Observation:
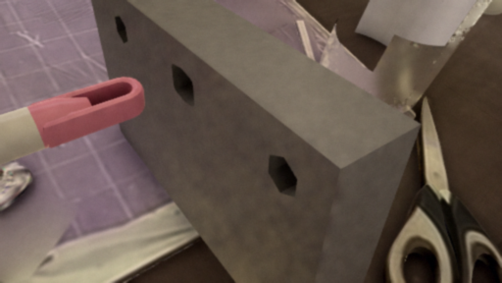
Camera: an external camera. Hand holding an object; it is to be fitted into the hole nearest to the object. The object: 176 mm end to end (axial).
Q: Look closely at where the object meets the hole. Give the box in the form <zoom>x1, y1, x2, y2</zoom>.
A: <zoom>0, 0, 240, 240</zoom>
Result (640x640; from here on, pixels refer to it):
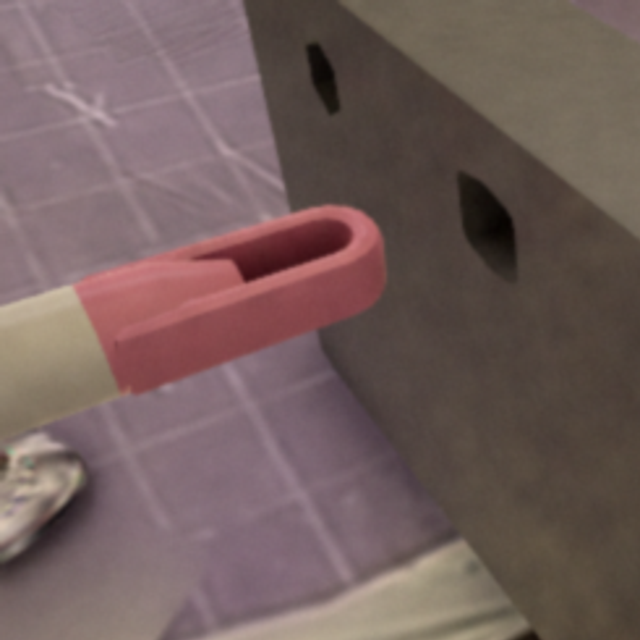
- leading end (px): (379, 245)
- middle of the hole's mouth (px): (487, 227)
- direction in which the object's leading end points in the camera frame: [0.80, -0.37, 0.47]
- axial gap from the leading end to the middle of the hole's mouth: 14 mm
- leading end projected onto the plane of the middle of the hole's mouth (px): (483, 211)
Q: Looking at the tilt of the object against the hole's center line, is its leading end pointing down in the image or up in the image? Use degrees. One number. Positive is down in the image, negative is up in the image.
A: 0
